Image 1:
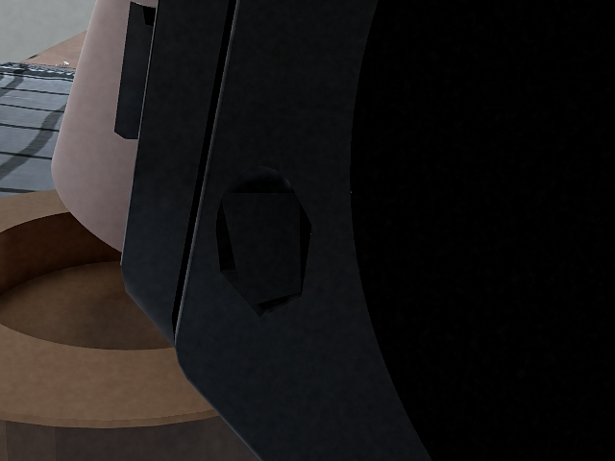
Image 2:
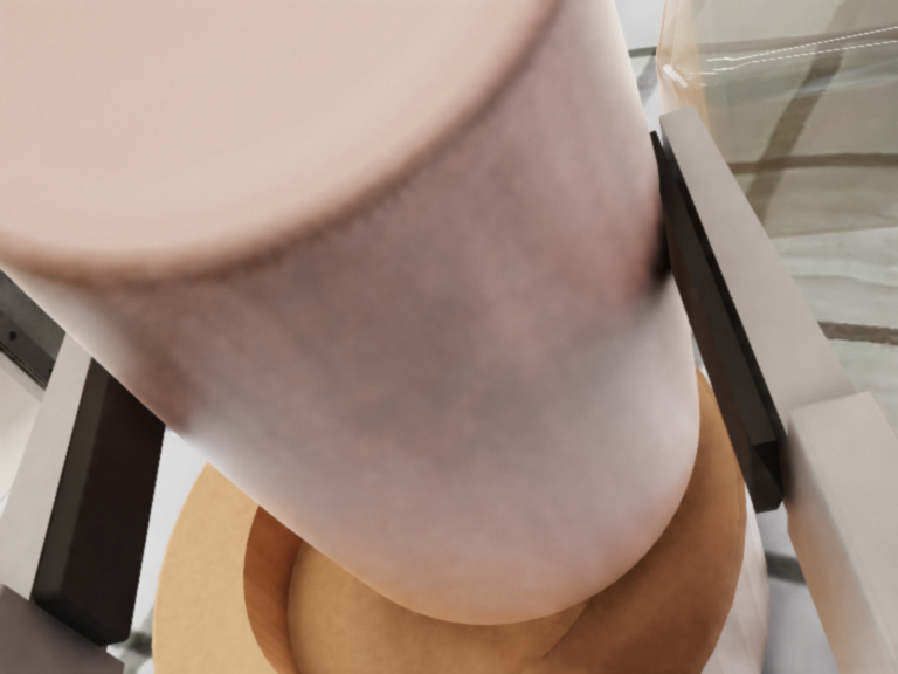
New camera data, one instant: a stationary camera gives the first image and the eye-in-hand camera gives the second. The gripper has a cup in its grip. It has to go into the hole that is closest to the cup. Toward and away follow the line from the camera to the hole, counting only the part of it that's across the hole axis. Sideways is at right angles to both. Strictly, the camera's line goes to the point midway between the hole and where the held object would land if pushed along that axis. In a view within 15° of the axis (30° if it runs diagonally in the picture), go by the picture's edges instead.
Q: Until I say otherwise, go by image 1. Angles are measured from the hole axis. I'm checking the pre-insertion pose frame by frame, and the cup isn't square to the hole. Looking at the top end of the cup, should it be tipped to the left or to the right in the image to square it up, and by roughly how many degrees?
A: To the left, about 13°

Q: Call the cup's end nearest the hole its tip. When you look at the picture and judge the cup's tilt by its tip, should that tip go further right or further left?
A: The tip should go further right.

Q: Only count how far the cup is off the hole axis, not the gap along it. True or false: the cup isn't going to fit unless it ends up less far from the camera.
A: True

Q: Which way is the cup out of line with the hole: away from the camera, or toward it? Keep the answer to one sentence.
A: It is out of line away from the camera.

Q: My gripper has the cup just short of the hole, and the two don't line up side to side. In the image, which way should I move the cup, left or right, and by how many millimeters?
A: Left, 13.6 mm

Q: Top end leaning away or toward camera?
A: toward

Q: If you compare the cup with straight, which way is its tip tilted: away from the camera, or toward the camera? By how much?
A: Away from the camera, 13 degrees

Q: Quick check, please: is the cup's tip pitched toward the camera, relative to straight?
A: No
